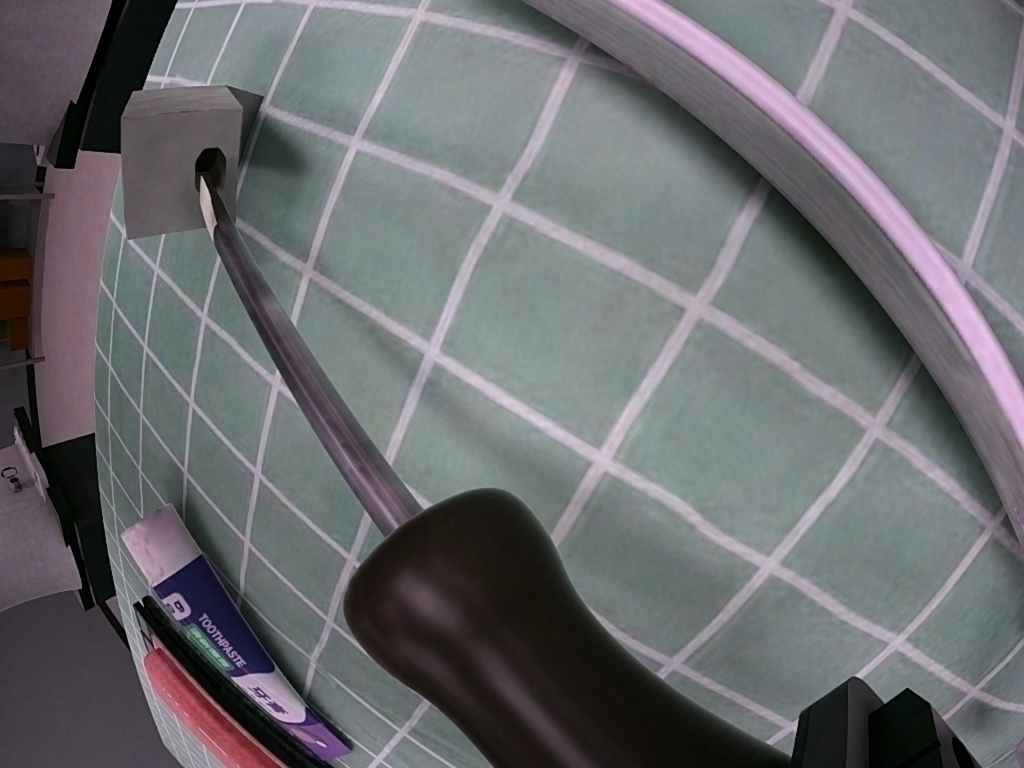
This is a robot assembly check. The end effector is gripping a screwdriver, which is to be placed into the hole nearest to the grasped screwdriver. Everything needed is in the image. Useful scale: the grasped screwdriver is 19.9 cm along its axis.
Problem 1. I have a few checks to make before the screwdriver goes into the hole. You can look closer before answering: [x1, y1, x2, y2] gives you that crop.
[140, 110, 270, 240]
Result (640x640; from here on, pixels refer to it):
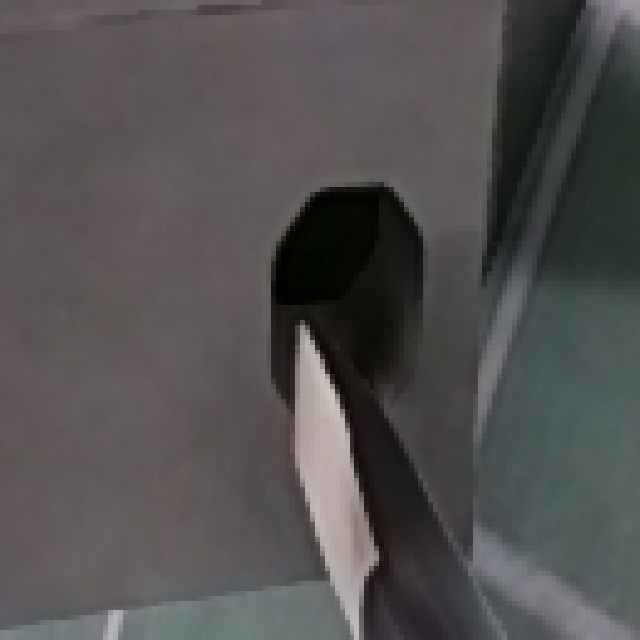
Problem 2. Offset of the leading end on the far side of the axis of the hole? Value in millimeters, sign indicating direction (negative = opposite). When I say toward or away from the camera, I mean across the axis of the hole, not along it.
2
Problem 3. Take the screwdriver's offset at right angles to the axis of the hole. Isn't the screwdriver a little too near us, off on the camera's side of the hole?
No
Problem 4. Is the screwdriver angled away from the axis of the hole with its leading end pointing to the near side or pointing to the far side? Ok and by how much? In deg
4 degrees to the near side
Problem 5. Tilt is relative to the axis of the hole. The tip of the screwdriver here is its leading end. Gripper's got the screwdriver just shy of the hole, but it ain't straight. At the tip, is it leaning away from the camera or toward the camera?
Toward
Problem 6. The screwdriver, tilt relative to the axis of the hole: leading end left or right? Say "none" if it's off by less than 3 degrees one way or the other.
left
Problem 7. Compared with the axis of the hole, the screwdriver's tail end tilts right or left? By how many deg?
5 degrees right
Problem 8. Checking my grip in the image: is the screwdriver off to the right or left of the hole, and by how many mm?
Left, 3 mm
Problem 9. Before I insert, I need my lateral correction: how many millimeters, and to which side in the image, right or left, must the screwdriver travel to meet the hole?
3 mm, right
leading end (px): x=304, y=387
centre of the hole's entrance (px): x=346, y=309
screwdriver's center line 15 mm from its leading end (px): x=362, y=506
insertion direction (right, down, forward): [-0.59, -0.64, 0.50]
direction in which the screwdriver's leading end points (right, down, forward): [-0.64, -0.65, 0.40]
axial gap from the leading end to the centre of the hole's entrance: 3 mm
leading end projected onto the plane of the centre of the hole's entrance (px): x=300, y=369
